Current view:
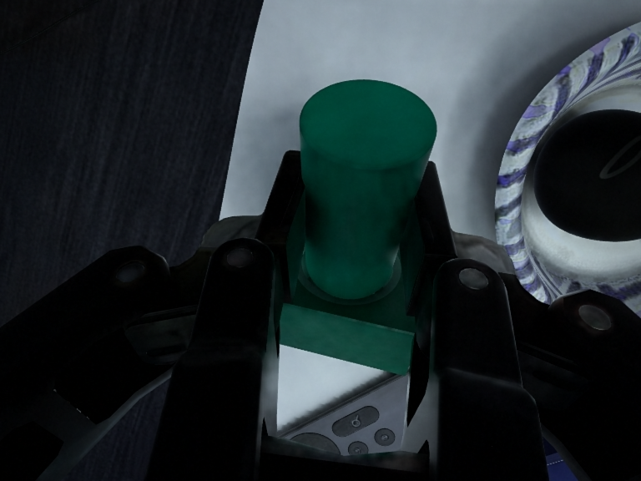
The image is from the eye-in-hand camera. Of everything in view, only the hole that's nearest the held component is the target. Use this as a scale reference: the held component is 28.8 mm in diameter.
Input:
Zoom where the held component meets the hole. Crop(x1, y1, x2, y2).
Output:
crop(170, 50, 520, 400)
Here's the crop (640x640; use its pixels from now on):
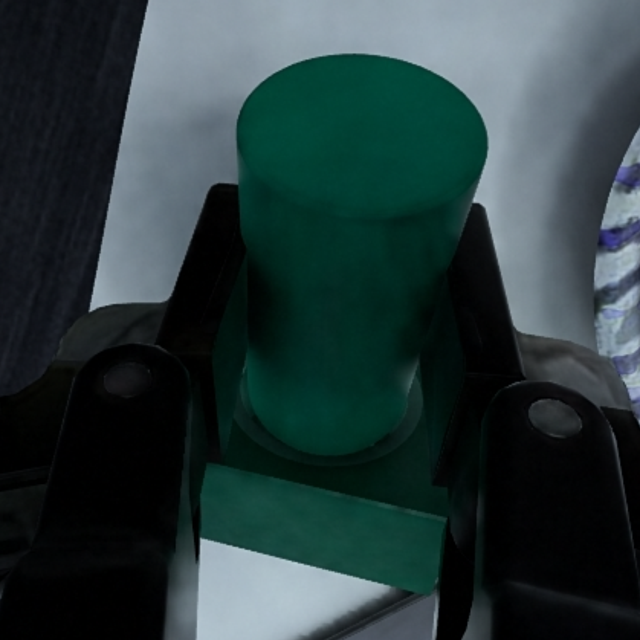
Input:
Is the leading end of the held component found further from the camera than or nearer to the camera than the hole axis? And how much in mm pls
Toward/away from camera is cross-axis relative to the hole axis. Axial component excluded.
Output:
3.5 mm nearer
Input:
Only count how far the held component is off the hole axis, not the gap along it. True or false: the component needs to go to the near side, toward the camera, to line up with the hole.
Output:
False
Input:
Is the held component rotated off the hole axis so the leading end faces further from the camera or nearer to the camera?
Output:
Further
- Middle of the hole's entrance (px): (324, 388)
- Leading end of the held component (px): (326, 385)
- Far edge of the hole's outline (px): (330, 334)
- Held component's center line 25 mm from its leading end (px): (337, 301)
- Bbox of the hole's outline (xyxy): [240, 333, 407, 453]
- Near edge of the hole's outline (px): (316, 453)
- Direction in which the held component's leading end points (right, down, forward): [-0.01, 0.56, 0.83]
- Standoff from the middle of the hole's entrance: 4.3 mm
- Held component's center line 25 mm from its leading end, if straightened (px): (339, 274)
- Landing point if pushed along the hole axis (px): (324, 401)
